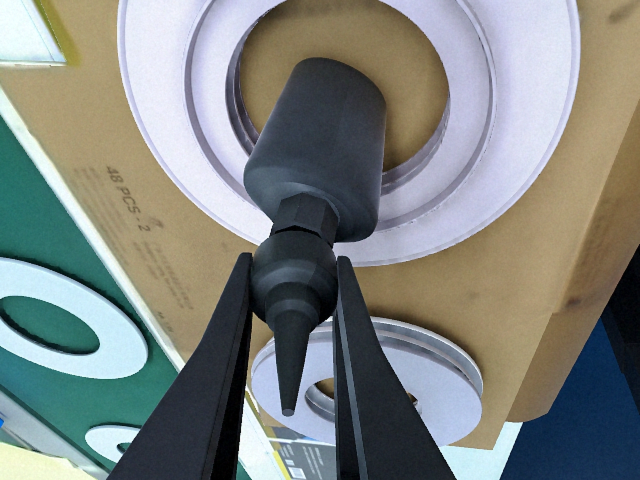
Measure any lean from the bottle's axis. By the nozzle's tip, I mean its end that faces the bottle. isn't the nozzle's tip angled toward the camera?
no

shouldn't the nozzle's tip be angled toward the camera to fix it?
yes

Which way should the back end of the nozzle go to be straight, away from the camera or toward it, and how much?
Away from the camera, 14 degrees.

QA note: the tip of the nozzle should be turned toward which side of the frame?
Right

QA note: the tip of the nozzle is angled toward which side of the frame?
Left

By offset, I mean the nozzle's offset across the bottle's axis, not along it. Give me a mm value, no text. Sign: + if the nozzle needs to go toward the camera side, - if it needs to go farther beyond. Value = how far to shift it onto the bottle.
4

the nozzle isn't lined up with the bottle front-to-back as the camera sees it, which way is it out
back, away from the camera

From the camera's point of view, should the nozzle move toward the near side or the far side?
Toward the near side.
